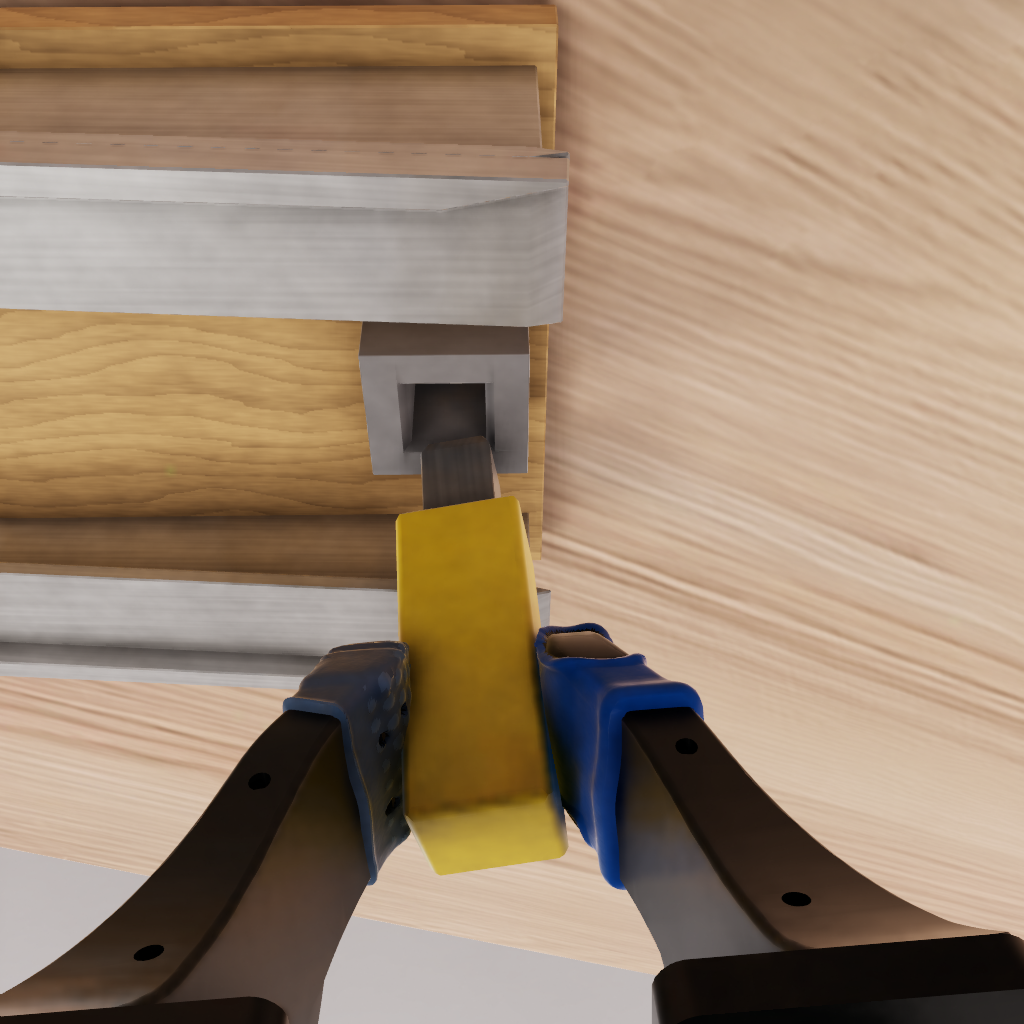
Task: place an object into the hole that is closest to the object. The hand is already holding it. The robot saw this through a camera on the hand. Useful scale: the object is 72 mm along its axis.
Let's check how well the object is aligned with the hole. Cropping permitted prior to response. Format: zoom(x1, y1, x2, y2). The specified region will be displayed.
zoom(280, 260, 680, 660)
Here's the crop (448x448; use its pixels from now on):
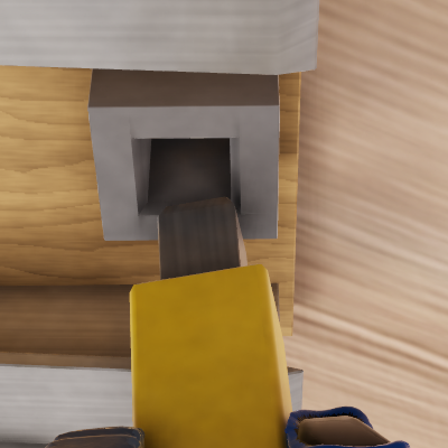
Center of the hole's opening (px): [187, 177]
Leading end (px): [201, 221]
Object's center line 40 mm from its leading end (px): [217, 431]
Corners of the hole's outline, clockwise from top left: [134, 140], [236, 139], [237, 211], [141, 212]
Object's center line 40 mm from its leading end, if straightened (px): [197, 429]
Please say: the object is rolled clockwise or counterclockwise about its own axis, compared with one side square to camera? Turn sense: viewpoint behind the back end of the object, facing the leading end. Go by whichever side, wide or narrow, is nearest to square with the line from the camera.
Counterclockwise
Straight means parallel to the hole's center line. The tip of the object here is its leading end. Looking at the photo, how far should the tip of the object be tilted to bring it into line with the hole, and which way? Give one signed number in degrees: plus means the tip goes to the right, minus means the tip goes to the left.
4.0°
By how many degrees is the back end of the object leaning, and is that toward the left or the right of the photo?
4.0°, toward the right.
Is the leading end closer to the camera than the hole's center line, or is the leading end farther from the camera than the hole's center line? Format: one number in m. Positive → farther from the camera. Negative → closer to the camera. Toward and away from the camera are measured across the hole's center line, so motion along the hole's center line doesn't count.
0.0082
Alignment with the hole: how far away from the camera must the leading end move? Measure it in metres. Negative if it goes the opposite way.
-0.0082
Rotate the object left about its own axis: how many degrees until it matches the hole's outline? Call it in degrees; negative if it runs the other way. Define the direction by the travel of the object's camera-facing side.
-8.8
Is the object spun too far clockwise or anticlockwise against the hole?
anticlockwise
